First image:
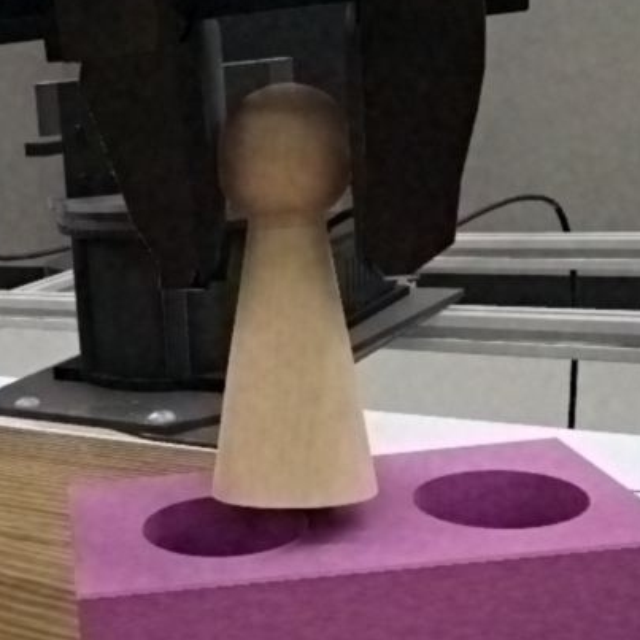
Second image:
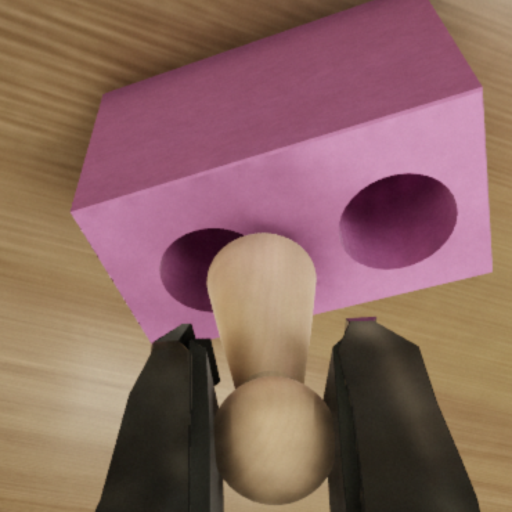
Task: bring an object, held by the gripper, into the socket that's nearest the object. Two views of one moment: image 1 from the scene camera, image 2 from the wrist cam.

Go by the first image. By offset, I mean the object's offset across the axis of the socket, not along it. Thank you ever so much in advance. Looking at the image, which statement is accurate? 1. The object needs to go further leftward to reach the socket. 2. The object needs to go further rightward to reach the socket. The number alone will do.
1
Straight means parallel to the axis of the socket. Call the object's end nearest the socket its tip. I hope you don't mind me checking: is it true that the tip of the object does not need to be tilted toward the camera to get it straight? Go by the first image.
Yes
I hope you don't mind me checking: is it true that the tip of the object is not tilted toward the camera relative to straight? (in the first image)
No
